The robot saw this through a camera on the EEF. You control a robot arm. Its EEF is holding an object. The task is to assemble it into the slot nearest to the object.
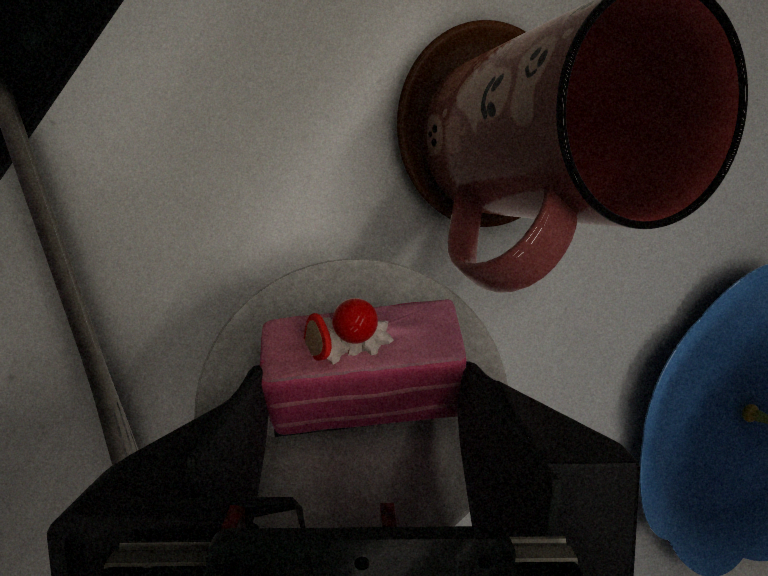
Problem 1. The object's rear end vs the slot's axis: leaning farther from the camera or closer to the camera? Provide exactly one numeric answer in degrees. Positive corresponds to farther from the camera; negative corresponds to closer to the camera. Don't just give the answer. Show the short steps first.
If it were straight, the object would be seen about 18° from end-on
It's seen about 30° from end-on
Its rear end leans 30 - 18 = 12° farther from the camera, so its leading end points closer to the camera
Answer: 12

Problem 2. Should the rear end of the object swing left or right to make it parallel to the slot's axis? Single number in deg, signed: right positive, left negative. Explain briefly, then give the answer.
Leading end at (364, 392)
30 mm back along its center line: (358, 347)
If it were straight, that would be at (362, 362)
The difference has a component of 3.5 px left
At about 3.09 px/mm, that's 3.5 / 3.09 = 1.1 mm
Its rear end leans asin(1.1 / 30) = 2° that way, so its leading end points right
Answer: 2

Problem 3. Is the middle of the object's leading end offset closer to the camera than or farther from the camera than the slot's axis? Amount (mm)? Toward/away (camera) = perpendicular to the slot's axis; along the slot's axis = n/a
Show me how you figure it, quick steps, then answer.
Leading end at (364, 392), slot at (353, 388)
Gap along the axis ≈ 4.1 mm
Pushed straight in, it lands at (364, 396)
Its miss has a component of 9.1 px closer to the camera
Scale that way ≈ 2.54 px/mm
Offset = 9.1 / 2.54 = 3.6 mm
Answer: 3.6 mm closer

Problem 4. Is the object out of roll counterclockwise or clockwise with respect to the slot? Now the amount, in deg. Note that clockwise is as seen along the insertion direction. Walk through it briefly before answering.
Across its leading end, its midline runs from (273, 404) to (454, 381)
Matched to the slot, that would run from (273, 407) to (453, 379)
So it's rolled about 2° clockwise
Answer: 2° clockwise

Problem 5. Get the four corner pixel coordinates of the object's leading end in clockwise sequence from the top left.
(275, 373), (448, 352), (463, 416), (273, 441)

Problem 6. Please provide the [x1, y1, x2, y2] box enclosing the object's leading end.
[273, 352, 463, 441]

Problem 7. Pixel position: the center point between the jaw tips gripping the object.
(365, 398)

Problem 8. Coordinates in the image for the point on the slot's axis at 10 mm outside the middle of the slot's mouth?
(352, 379)
